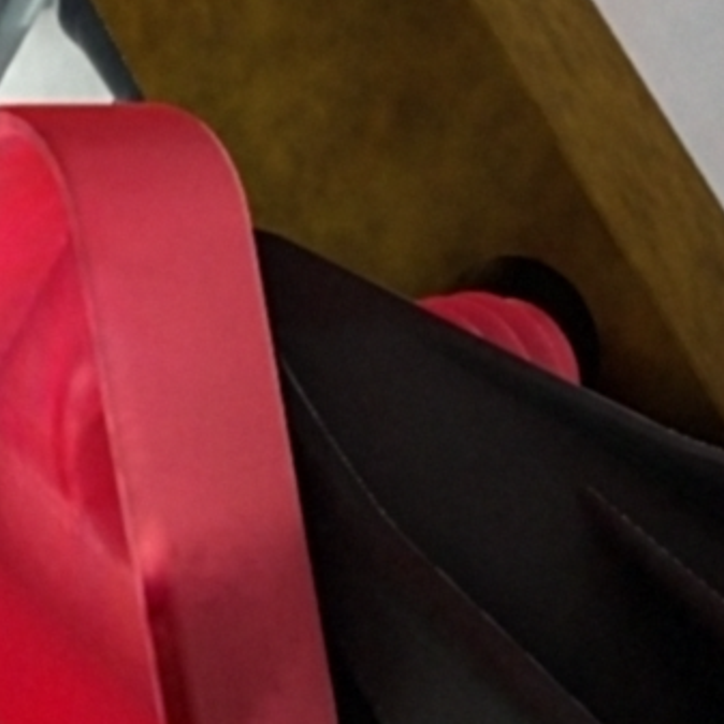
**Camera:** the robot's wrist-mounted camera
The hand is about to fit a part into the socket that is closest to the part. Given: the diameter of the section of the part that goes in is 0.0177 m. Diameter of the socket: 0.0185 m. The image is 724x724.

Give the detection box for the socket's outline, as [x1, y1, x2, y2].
[433, 255, 598, 440]

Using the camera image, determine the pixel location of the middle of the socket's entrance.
(512, 348)

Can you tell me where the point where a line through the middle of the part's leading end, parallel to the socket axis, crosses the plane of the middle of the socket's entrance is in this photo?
(536, 371)

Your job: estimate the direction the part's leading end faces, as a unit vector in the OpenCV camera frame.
[0.72, -0.15, 0.68]

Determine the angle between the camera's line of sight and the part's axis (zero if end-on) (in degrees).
40°

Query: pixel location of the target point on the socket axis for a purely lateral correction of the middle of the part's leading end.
(496, 353)

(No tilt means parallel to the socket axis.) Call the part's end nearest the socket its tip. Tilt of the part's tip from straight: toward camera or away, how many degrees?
Toward, 10°

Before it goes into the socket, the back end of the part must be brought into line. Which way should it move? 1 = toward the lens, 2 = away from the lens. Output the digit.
1

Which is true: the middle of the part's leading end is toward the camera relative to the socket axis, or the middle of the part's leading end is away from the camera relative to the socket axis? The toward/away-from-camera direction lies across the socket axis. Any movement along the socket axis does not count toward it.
toward

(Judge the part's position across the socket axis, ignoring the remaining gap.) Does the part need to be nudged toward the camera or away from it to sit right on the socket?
Away from it

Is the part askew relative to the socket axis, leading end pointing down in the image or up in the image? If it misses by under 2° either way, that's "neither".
down

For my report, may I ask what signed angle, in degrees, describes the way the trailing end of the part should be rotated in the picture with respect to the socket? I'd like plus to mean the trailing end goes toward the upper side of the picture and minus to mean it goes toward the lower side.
-4°
